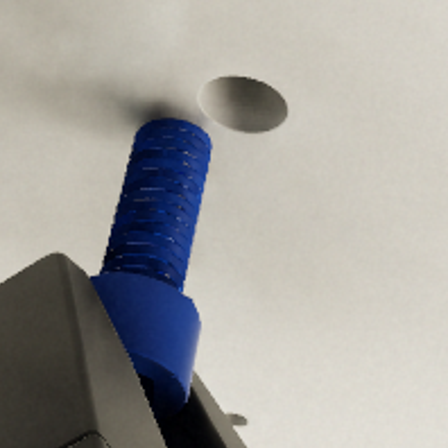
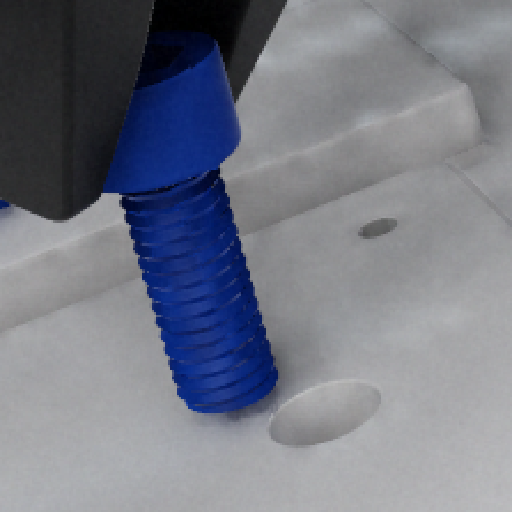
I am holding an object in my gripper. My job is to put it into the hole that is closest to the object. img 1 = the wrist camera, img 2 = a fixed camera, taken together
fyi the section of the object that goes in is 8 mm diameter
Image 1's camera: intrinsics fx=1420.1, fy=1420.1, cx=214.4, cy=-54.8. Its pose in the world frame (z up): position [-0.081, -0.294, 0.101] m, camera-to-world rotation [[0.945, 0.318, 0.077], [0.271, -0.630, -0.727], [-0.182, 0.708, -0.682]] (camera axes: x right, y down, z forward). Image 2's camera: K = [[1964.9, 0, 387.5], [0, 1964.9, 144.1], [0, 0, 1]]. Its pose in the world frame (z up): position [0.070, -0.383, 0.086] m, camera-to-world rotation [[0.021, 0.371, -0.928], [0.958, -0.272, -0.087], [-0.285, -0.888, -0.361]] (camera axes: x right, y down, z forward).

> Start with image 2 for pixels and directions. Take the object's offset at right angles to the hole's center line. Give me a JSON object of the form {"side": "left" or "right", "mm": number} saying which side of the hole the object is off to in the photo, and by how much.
{"side": "left", "mm": 6}
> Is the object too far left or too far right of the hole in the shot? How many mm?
Left, 6 mm
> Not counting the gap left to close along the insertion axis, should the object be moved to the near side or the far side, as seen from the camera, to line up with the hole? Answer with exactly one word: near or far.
near
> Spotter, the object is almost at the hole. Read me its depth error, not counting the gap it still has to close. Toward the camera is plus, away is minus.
-6 mm
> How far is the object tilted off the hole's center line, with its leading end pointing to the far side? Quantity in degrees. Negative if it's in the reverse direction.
+1.2
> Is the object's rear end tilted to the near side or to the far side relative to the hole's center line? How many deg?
1.2° to the near side
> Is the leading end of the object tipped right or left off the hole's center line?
left
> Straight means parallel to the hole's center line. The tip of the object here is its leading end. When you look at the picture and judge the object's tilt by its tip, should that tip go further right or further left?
The tip should go further right.
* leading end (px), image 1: (173, 142)
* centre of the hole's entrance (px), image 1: (242, 105)
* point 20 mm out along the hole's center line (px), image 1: (205, 279)
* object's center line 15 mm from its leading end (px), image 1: (145, 263)
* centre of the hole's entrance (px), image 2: (323, 411)
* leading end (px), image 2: (229, 387)
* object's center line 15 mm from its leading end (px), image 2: (180, 219)
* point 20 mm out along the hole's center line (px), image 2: (242, 182)
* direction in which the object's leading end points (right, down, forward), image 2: [0.22, 0.90, 0.37]
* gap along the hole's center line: 0.2 cm
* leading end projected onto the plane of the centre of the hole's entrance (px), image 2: (235, 404)
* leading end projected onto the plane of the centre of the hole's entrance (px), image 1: (176, 130)
